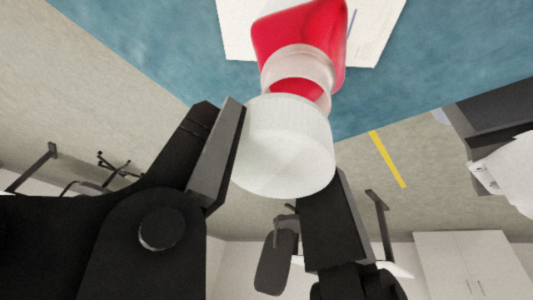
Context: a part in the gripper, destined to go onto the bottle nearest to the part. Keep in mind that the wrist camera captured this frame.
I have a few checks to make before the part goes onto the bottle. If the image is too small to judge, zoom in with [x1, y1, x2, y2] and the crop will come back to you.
[200, 30, 370, 200]
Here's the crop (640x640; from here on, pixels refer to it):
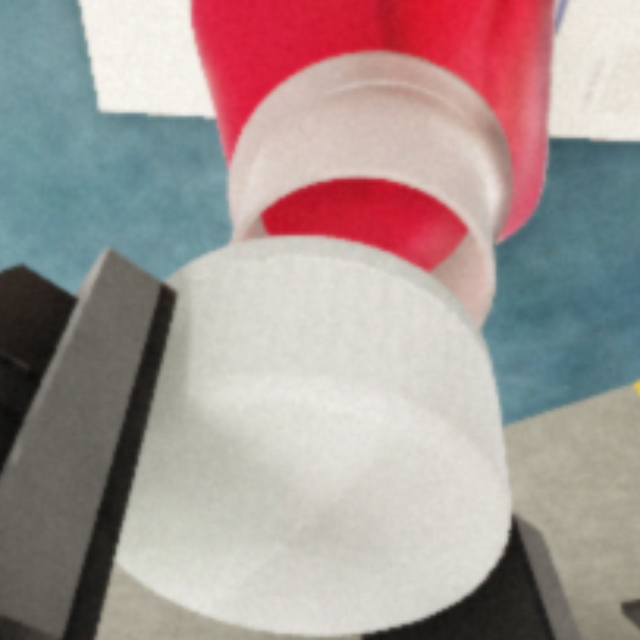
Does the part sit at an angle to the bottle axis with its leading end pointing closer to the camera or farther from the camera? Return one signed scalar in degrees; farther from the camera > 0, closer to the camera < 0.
4
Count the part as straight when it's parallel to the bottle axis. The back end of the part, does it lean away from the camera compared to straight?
No
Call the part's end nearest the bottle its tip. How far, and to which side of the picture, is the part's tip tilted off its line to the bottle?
2° to the left
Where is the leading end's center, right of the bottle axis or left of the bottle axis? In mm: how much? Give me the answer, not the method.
left, 4.4 mm
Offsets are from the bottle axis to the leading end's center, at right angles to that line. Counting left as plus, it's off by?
4.4 mm
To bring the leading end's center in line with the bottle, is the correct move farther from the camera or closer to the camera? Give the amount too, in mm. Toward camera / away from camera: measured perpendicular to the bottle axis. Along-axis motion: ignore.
farther, 0.1 mm
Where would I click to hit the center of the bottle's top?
(354, 295)
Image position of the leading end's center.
(301, 398)
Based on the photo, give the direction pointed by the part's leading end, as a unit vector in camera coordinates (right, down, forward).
[0.13, -0.75, 0.64]
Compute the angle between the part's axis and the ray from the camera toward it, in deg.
45 degrees
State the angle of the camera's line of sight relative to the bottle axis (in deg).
40 degrees
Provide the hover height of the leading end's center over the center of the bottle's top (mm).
18.6 mm
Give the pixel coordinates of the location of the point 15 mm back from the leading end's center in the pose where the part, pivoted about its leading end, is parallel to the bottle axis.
(283, 511)
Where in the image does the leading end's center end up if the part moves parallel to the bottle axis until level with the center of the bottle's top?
(319, 290)
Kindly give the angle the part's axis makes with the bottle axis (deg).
5 degrees
